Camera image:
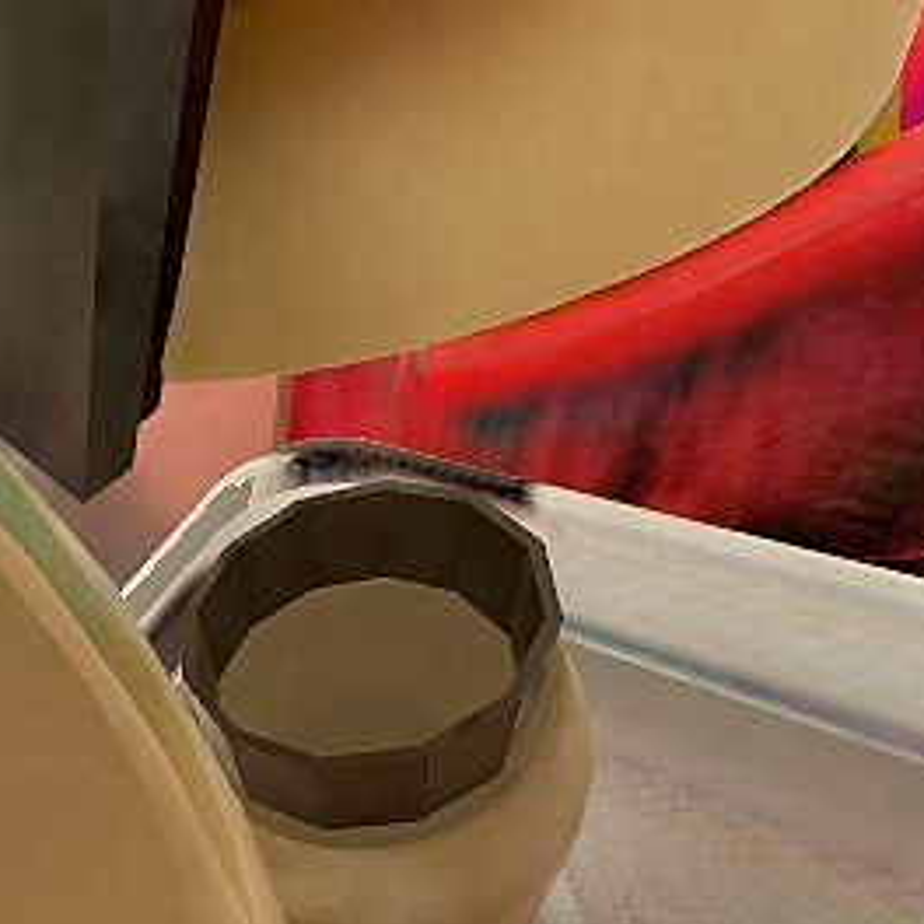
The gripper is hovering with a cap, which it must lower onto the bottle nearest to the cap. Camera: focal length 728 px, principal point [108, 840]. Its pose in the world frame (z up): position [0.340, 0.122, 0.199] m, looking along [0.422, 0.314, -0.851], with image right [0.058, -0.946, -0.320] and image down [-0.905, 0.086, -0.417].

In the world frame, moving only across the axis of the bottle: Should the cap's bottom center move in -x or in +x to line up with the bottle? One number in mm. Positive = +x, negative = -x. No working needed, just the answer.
+1.6

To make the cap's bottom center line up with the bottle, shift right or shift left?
left

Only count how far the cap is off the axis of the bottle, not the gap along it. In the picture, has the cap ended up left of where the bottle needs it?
No

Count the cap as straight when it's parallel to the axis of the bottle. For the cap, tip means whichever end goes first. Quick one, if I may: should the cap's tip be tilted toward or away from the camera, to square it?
Away

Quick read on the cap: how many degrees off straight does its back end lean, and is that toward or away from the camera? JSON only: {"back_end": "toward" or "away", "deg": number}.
{"back_end": "away", "deg": 13}

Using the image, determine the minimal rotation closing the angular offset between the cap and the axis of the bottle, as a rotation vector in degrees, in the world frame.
[-1, -13, 0]

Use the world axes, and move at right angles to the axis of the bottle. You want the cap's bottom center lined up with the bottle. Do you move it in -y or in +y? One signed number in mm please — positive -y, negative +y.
-2.7

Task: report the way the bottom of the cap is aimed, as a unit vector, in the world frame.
[-0.22, 0.01, -0.97]

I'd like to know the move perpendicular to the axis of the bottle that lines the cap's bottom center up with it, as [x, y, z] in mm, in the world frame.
[1.6, 2.7, 0.0]

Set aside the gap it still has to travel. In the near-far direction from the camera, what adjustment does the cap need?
Move it farther from the camera.

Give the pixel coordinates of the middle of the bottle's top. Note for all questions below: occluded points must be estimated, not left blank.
[354, 612]

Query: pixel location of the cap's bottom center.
[385, 216]

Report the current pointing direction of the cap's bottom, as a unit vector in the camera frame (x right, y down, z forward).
[0.29, 0.61, 0.74]

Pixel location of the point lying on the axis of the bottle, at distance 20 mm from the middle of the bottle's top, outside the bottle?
[345, 438]

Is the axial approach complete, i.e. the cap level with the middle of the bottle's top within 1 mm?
no

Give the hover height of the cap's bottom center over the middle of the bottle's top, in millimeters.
35.0 mm

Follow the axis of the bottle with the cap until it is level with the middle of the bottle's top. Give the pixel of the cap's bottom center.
[384, 619]
